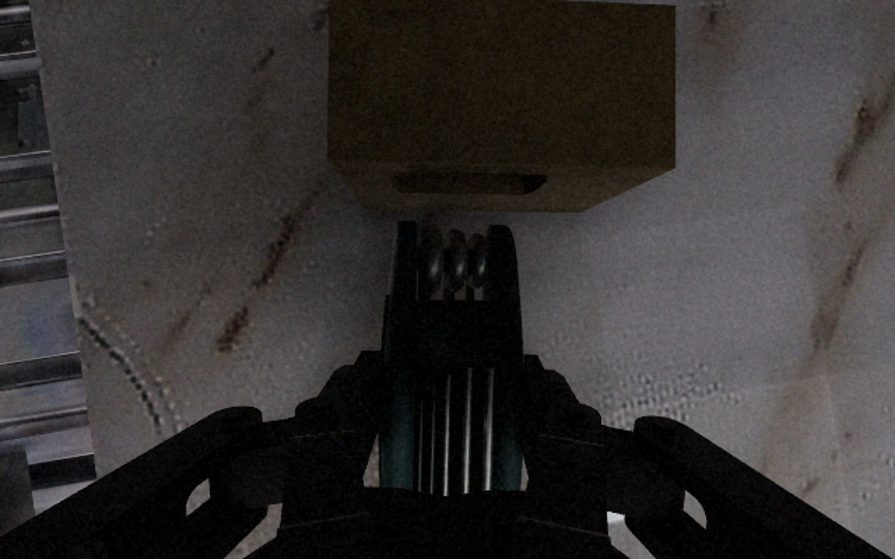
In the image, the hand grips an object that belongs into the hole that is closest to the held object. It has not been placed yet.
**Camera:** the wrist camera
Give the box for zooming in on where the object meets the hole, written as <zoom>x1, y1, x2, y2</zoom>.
<zoom>140, 9, 690, 559</zoom>
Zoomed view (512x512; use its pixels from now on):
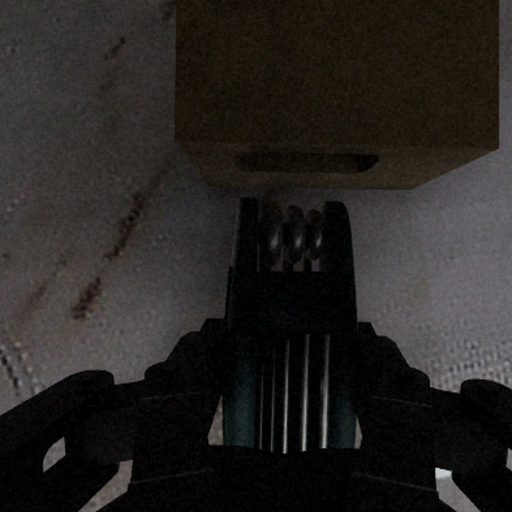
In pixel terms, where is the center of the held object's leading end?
(291,199)
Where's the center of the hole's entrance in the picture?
(305,163)
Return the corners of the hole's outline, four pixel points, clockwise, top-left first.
(232,151), (386,154), (363,173), (237,171)
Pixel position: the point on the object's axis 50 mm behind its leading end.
(288,352)
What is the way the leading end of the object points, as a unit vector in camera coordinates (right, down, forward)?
[0.02, -1.00, 0.03]
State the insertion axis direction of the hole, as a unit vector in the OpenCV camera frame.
[0.01, -1.00, 0.02]
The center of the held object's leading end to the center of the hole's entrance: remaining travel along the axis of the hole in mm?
12 mm
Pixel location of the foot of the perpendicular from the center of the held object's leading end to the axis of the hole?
(304,199)
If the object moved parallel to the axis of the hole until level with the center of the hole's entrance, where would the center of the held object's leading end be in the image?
(291,163)
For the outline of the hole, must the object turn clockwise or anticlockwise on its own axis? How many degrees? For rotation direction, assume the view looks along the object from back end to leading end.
anticlockwise, 7.9°
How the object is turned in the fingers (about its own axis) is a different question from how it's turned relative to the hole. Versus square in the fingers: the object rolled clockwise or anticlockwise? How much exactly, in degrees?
clockwise, 11.8°
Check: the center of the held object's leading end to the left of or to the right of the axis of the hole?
left
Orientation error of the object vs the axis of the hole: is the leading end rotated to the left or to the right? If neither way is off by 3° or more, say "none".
none
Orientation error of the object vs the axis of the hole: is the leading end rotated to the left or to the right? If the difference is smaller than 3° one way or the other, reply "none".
none
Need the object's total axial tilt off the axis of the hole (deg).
0.9°
